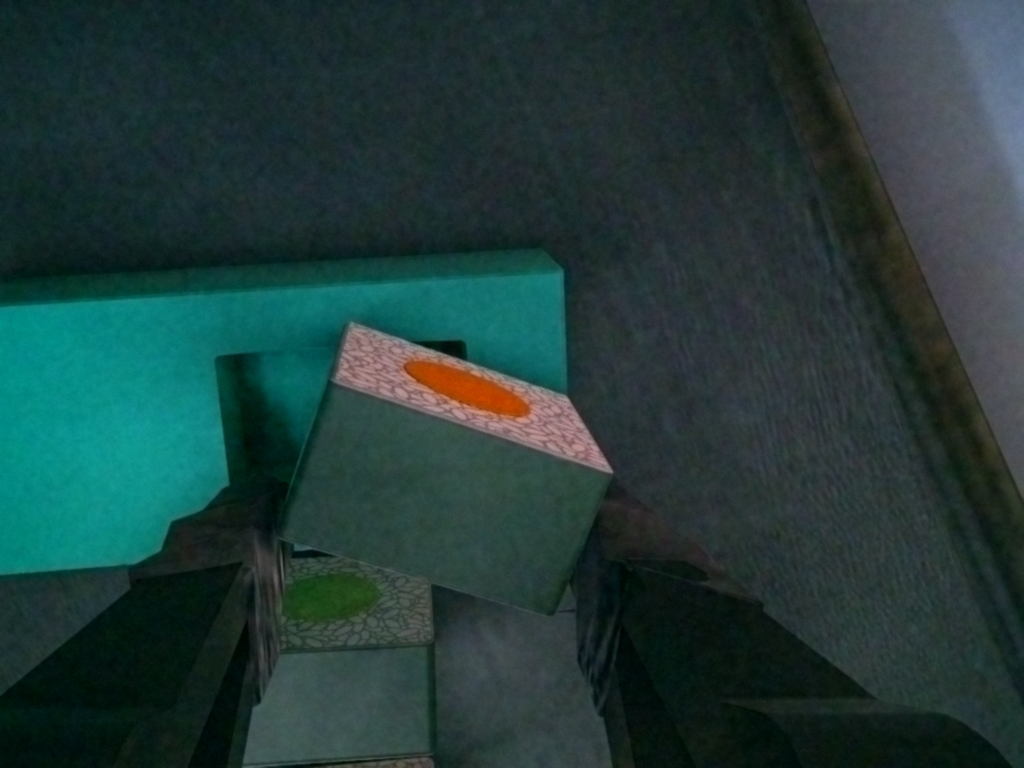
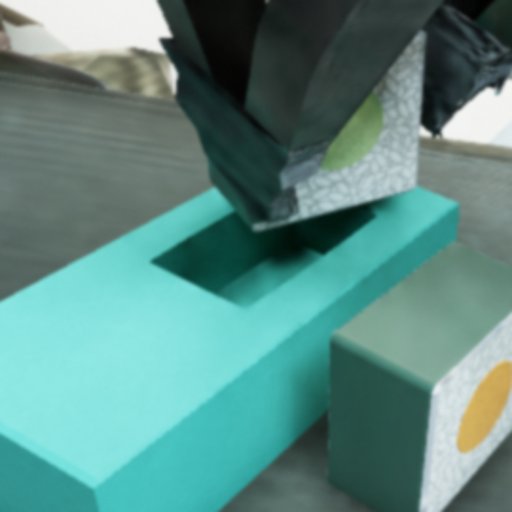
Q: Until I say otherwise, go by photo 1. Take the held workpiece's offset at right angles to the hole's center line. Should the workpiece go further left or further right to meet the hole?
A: left
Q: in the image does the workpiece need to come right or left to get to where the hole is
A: left
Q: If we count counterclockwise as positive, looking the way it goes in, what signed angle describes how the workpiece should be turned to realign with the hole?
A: 23°
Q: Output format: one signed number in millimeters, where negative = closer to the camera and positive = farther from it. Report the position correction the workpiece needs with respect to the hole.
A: 2
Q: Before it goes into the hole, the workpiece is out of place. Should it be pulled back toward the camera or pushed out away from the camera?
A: Pushed out
